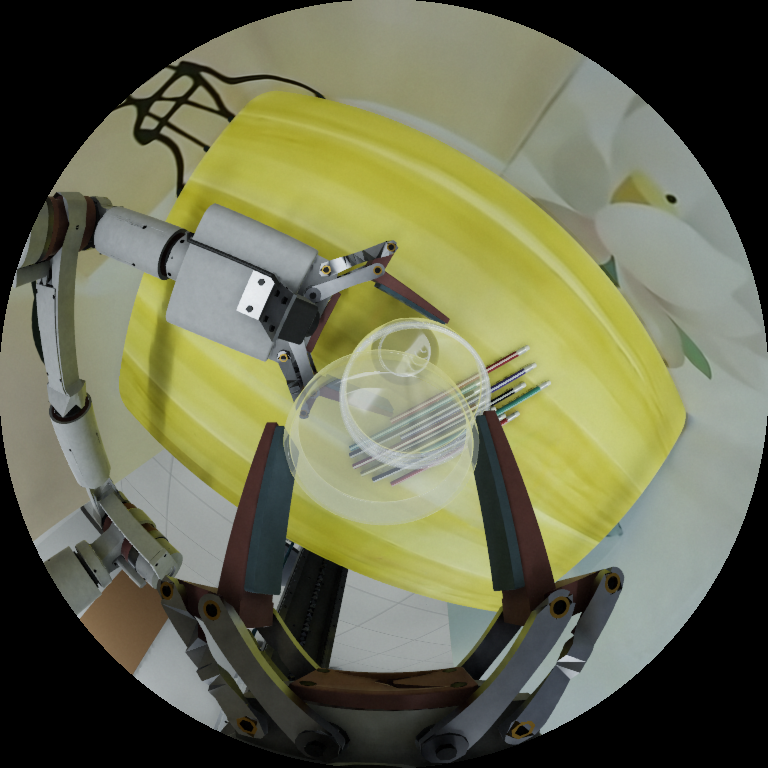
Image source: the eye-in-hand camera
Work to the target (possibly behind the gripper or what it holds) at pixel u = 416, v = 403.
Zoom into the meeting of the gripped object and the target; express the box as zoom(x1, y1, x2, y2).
zoom(210, 260, 580, 630)
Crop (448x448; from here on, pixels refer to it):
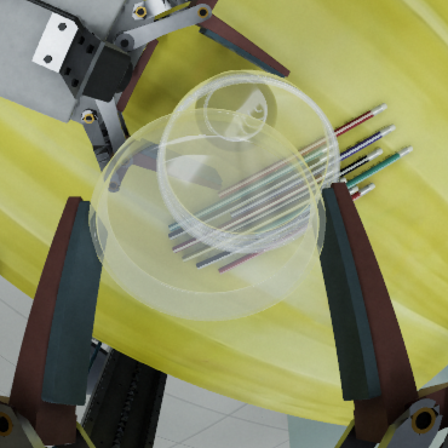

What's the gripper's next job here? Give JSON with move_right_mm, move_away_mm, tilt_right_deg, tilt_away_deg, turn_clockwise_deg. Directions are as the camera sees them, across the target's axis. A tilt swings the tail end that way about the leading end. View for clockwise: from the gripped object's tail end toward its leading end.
{"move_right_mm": 14.5, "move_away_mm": -11.2, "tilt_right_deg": -1, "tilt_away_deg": -5, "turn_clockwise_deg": 0}
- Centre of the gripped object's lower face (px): (207, 217)
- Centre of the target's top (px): (250, 173)
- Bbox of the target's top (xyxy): [155, 76, 339, 254]
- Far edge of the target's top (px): (249, 255)
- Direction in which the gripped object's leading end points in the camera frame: [0.03, -0.32, 0.95]
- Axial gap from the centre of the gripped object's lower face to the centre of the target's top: 11.2 mm
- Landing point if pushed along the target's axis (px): (209, 203)
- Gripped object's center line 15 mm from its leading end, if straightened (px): (204, 240)
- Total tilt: 5 degrees
